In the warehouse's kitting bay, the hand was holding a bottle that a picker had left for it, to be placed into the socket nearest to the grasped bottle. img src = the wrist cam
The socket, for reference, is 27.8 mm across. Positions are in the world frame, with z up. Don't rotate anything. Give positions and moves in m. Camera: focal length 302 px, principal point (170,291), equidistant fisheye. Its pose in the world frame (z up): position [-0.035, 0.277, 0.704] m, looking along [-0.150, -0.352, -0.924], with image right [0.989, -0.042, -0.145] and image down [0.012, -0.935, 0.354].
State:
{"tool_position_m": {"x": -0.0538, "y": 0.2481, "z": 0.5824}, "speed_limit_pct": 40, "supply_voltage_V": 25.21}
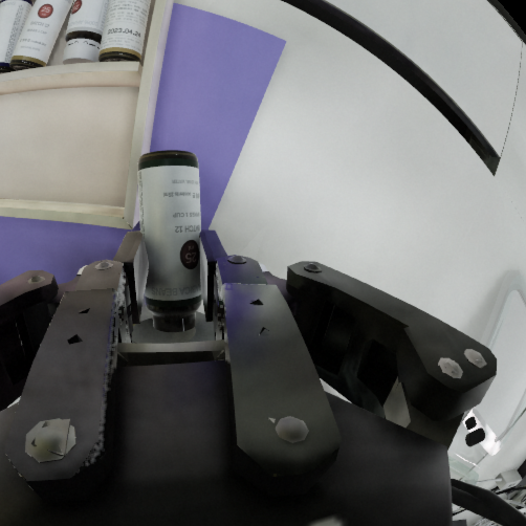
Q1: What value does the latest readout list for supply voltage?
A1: 25.21 V
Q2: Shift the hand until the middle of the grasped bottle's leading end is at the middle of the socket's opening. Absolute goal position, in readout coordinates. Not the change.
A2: {"x": -0.0584, "y": 0.2470, "z": 0.5863}
